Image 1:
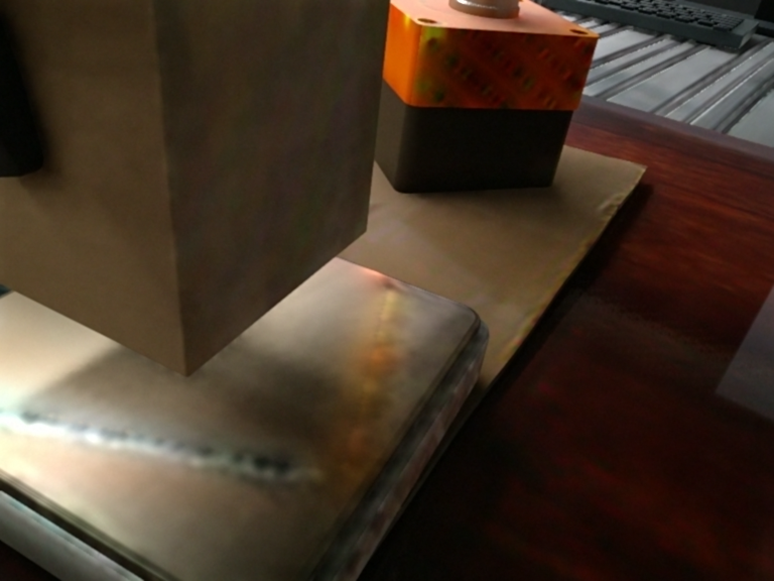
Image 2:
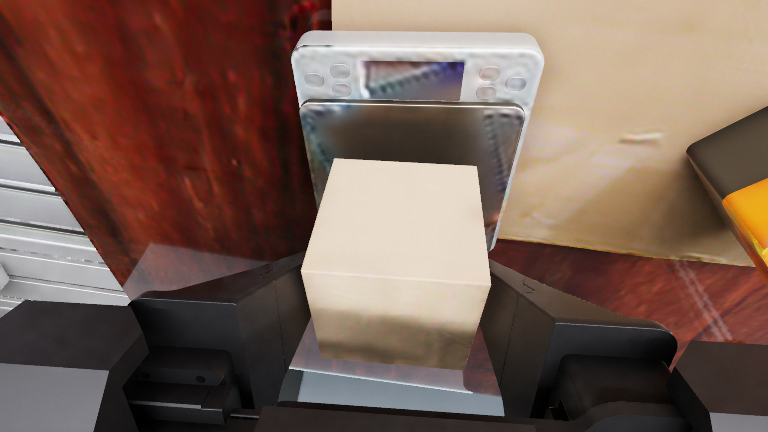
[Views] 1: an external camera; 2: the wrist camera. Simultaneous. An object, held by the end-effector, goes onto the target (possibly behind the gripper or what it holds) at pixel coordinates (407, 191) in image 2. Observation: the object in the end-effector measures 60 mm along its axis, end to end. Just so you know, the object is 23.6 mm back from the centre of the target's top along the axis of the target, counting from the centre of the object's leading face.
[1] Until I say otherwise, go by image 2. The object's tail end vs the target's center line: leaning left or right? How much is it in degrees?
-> left, 1 degree
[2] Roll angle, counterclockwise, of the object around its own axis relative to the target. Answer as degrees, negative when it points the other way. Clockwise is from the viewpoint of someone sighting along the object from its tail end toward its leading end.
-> -1
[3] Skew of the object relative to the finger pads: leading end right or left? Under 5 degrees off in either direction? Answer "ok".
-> ok
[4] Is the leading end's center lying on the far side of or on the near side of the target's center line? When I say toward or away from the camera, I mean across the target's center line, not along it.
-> near side
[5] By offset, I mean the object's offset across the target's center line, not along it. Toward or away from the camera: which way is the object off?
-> Toward the camera
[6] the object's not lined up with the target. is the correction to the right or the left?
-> to the right
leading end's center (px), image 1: (175, 243)
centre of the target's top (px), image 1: (212, 339)
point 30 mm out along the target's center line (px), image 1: (208, 224)
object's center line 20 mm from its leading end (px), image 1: (167, 154)
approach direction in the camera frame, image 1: [-0.12, 0.82, 0.56]
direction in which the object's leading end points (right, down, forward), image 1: [-0.11, 0.81, 0.57]
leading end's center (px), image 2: (402, 213)
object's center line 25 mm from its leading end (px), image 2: (399, 254)
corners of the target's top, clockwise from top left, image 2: (295, 101), (529, 106), (489, 257), (323, 249)
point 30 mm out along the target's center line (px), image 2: (405, 233)
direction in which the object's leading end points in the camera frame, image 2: [0.09, -0.70, 0.71]
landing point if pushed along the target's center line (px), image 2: (404, 180)
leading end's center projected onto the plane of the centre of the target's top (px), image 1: (181, 332)
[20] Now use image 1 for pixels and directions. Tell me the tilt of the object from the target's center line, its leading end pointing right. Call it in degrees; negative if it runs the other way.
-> 1
